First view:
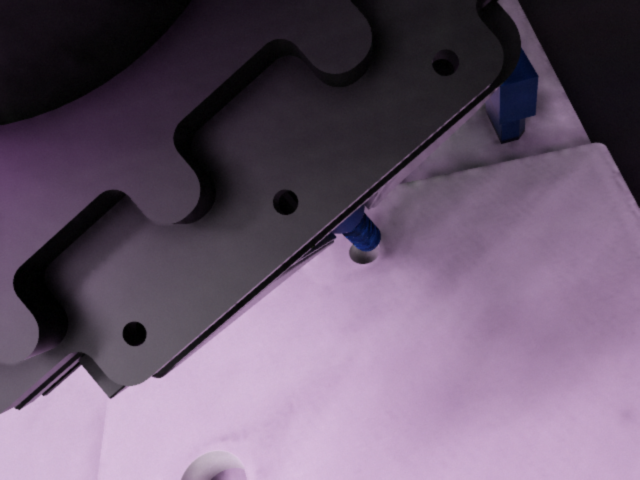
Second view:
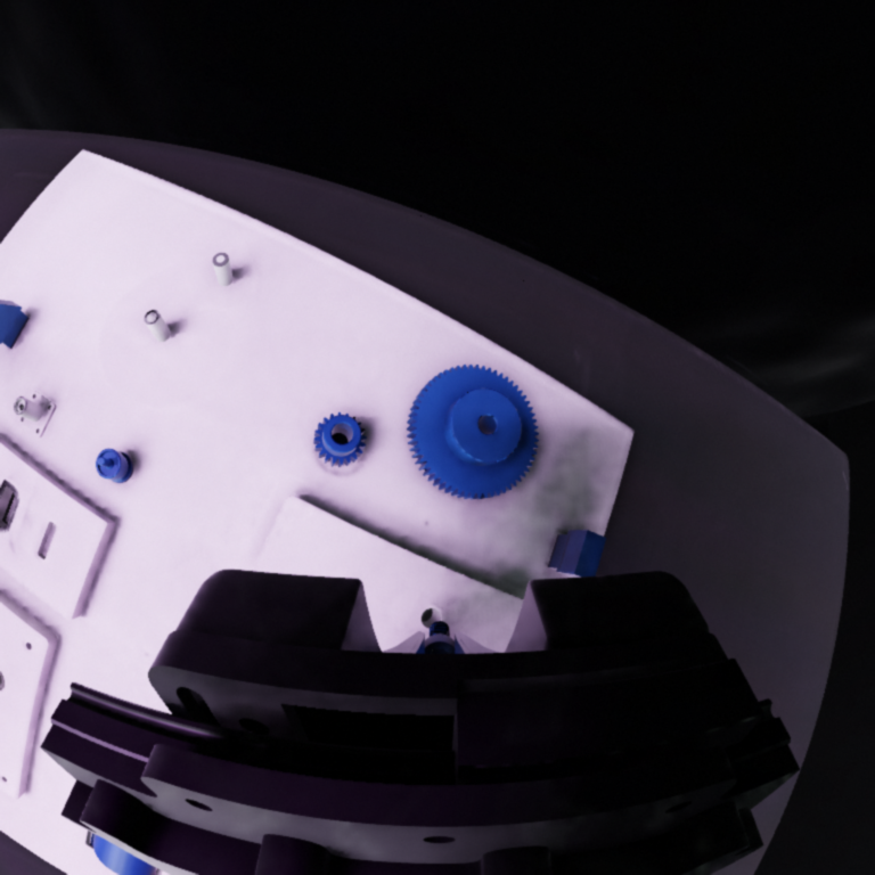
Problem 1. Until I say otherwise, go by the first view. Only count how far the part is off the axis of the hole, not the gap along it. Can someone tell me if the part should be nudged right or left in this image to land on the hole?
It should be nudged left.
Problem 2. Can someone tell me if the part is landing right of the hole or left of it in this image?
It's landing right of it.
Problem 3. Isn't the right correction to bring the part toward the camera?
No
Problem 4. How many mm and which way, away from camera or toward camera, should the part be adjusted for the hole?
3 mm away from the camera.
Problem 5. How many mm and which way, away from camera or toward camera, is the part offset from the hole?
3 mm toward the camera.
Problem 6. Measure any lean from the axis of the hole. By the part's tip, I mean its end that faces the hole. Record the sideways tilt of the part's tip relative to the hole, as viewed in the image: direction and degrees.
Right, 13°
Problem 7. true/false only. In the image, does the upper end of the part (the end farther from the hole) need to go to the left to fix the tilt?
false
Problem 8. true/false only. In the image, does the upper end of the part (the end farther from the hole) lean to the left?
true
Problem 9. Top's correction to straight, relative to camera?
13° away from the camera.
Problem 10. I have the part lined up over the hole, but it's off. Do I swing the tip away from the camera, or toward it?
Toward the camera.
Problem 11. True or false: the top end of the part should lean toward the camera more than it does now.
False
